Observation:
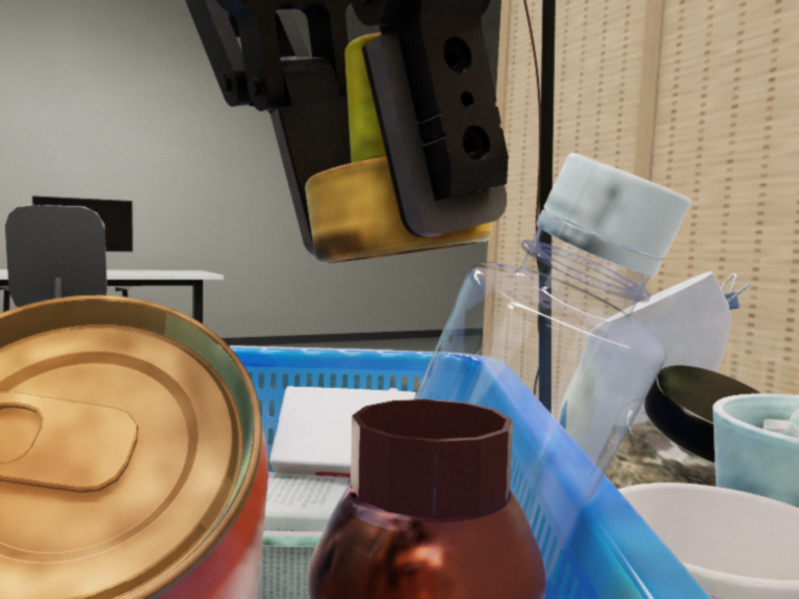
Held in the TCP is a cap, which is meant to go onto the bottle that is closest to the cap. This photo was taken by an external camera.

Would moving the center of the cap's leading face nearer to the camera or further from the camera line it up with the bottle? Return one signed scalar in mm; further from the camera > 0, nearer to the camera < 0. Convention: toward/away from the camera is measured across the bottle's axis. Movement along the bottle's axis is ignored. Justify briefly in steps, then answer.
Leading end at (404, 252), bottle at (432, 417)
Gap along the axis ≈ 36.0 mm
Pushed straight on, it lands at (400, 406)
Its miss has a component of 10.3 px further from the camera
Scale that way ≈ 1.08 px/mm
Offset = 10.3 / 1.08 = 9.5 mm
Answer: -9.5
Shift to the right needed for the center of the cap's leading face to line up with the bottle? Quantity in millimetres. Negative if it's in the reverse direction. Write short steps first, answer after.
Leading end at (404, 252), bottle at (432, 417)
Gap along the axis ≈ 36.0 mm
Pushed straight on, it lands at (400, 406)
Its miss has a component of 31.9 px to the left
Scale that way ≈ 4.4 px/mm
Offset = 31.9 / 4.4 = 7.2 mm
Answer: 7.2
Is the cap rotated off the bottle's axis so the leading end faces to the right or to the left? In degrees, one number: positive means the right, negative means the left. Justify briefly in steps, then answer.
Leading end at (404, 252)
10 mm back along its center line: (398, 209)
If it were straight, that would be at (405, 208)
The difference has a component of 7.0 px to the left
At about 4.36 px/mm, that's 7.0 / 4.36 = 1.6 mm
Its upper end leans asin(1.6 / 10) = 9° that way, so its leading end points to the right
Answer: 9
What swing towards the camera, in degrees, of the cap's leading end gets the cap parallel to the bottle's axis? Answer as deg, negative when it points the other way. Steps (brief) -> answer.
If it were straight, the cap would be seen about 90° from end-on
It's seen about 91° from end-on
Its upper end leans 91 - 90 = 1° further from the camera, so its leading end points nearer to the camera
Answer: -1
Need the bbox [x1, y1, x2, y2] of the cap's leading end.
[316, 240, 492, 264]
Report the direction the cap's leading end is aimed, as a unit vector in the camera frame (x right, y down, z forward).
[0.14, 0.99, 0.05]
